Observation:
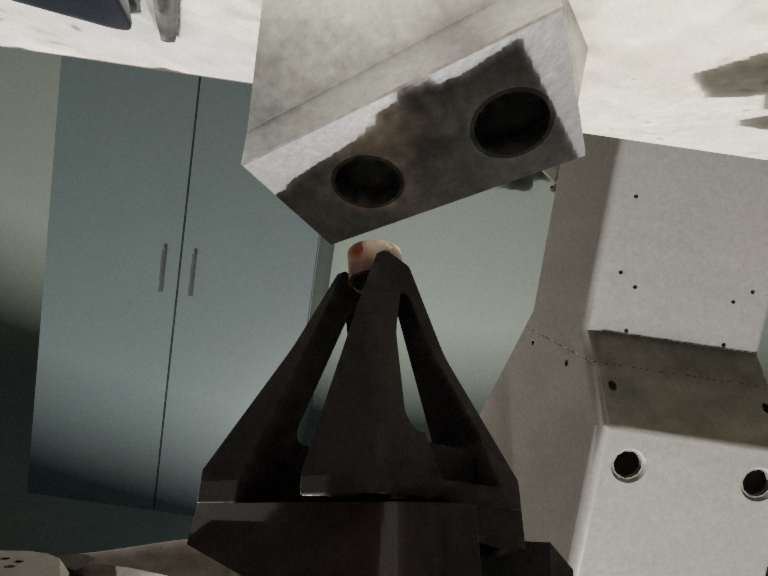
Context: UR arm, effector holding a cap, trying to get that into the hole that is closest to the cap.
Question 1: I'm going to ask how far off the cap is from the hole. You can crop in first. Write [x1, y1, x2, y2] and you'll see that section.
[270, 110, 460, 300]
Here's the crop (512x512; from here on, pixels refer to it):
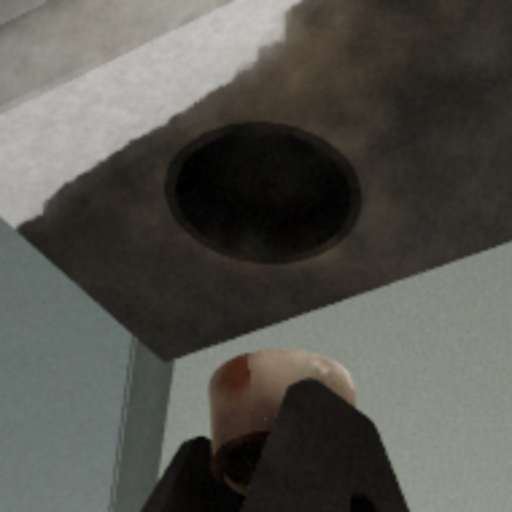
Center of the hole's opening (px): [264, 198]
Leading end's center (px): [282, 386]
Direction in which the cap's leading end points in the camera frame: [-0.04, -0.90, 0.43]
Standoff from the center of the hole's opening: 24.4 mm
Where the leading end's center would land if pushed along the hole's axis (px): [279, 245]
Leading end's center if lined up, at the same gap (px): [265, 343]

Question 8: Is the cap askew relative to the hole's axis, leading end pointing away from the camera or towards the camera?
Towards

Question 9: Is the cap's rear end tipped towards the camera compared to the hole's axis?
No

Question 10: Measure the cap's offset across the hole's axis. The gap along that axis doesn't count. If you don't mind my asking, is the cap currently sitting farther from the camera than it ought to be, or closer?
farther

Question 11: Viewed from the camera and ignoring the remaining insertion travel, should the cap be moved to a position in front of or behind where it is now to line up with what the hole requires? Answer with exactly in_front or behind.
in_front

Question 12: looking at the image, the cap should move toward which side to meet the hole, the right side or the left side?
the left side
